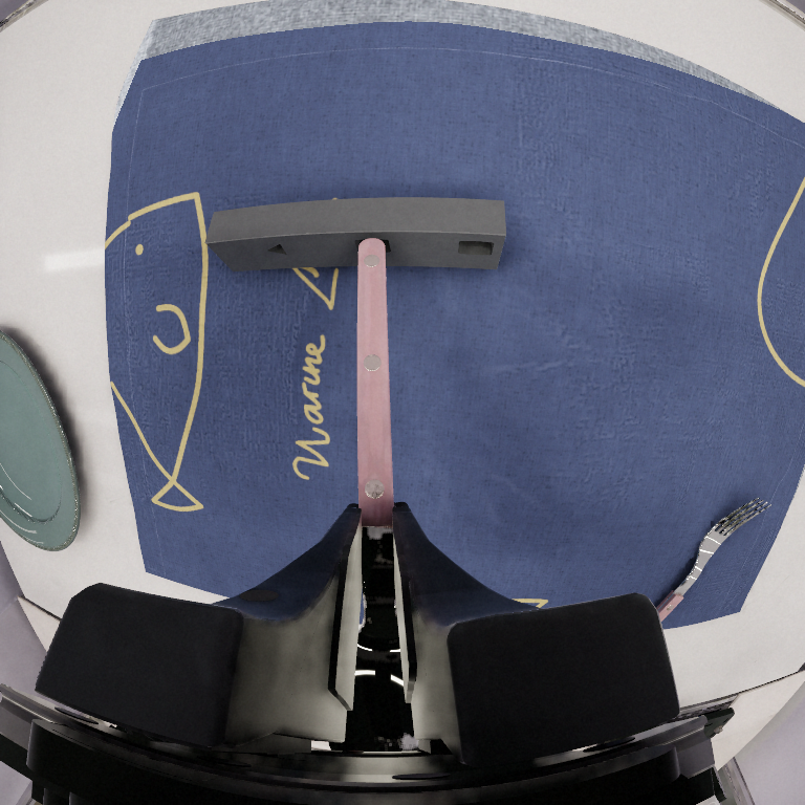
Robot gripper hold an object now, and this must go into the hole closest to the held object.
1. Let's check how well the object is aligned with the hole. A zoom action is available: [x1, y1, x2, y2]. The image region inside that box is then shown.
[320, 210, 430, 320]
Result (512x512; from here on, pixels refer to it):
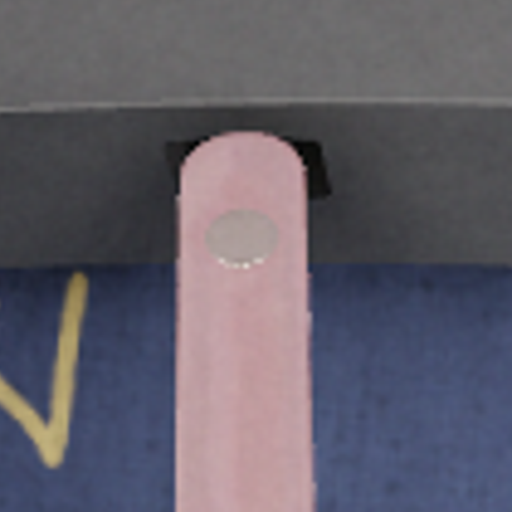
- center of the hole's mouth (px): [247, 170]
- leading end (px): [244, 154]
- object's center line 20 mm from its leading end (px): [243, 325]
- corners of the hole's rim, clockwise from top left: [159, 139], [319, 137], [332, 200], [181, 201]
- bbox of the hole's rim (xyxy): [159, 137, 332, 201]
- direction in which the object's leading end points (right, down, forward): [-0.04, -0.95, 0.31]
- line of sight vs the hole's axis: 59.2°
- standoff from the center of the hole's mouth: 3.1 mm
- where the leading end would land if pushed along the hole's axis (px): [246, 126]

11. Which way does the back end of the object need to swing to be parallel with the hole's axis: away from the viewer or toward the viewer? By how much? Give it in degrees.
away, 8.8°

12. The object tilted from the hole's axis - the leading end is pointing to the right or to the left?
left

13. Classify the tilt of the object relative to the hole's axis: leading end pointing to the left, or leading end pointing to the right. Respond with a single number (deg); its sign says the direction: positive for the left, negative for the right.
4.4

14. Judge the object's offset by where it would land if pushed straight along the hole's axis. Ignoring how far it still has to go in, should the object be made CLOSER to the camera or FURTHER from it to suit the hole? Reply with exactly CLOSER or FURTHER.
FURTHER

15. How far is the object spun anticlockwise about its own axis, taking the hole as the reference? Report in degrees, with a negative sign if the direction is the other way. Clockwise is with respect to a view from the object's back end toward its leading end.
-5.6

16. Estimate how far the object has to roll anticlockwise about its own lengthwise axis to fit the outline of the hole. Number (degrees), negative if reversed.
5.6
